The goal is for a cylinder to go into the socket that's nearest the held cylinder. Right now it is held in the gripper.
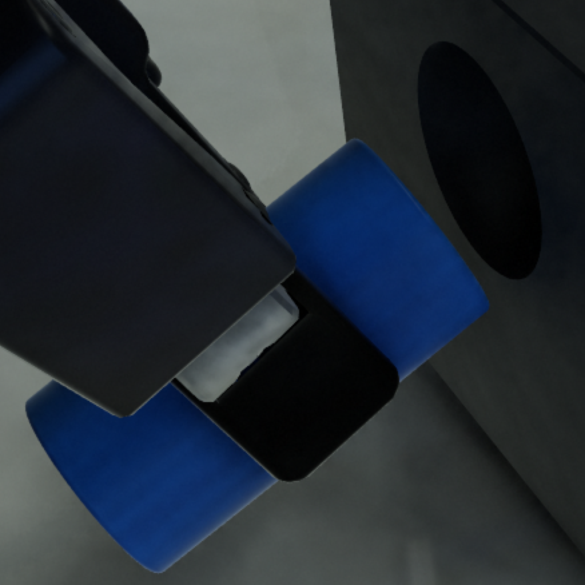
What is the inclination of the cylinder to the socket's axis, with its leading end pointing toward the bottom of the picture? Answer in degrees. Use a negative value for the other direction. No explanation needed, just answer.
-18

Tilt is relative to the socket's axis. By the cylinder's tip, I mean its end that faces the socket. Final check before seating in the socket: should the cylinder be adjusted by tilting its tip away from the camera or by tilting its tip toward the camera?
It should be adjusted by tilting its tip 14° away from the camera.

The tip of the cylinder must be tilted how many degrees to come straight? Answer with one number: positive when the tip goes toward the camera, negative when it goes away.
-14°

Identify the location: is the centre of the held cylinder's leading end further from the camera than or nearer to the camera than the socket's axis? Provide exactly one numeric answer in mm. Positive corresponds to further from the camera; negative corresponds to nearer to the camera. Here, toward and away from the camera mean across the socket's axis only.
2
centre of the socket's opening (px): (476, 161)
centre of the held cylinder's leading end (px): (423, 221)
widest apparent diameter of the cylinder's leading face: 219 px
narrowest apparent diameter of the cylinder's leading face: 18 px
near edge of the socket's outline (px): (523, 142)
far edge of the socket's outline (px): (436, 178)
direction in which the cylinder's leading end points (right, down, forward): [0.78, -0.63, 0.00]
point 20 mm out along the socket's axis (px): (350, 209)
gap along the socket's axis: 10 mm
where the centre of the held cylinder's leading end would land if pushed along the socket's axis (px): (483, 198)
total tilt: 23°
